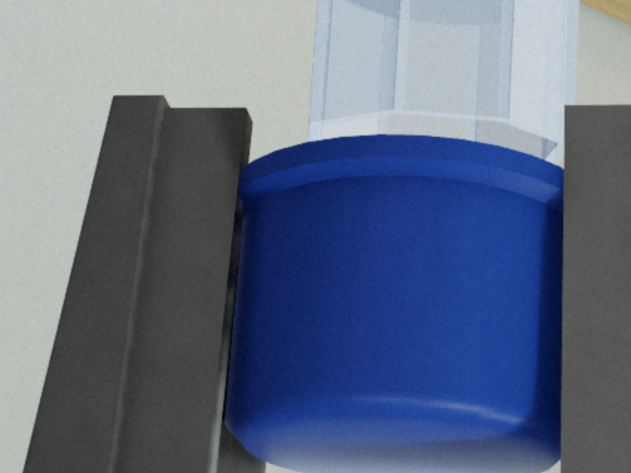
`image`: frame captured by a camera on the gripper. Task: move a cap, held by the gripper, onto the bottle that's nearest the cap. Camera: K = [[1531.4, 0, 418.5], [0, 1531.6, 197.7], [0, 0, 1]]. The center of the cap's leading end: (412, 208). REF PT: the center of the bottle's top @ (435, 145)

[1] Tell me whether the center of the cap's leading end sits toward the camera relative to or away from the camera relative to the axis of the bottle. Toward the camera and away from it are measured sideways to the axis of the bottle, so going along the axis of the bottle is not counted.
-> toward
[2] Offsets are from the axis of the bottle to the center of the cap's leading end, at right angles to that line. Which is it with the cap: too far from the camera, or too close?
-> Too close to the camera, 11.9 mm.
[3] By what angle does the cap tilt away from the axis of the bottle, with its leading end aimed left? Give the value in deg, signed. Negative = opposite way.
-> 1
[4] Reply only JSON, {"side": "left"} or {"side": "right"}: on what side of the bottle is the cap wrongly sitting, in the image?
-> {"side": "left"}
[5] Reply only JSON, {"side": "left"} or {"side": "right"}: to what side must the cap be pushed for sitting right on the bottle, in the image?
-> {"side": "right"}
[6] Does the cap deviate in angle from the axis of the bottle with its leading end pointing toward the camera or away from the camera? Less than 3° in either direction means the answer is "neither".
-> away
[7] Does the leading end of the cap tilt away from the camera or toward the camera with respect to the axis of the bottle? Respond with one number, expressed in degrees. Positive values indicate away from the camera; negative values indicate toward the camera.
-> 10
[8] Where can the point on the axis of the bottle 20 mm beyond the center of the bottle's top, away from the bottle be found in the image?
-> (424, 343)
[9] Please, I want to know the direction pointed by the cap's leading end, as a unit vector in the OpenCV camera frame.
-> [0.04, -0.93, 0.36]
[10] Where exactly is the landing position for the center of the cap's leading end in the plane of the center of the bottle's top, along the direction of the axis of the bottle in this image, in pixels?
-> (418, 114)
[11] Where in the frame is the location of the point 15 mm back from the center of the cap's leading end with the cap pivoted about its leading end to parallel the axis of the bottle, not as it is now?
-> (403, 370)
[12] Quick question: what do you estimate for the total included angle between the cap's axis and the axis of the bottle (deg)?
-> 10°
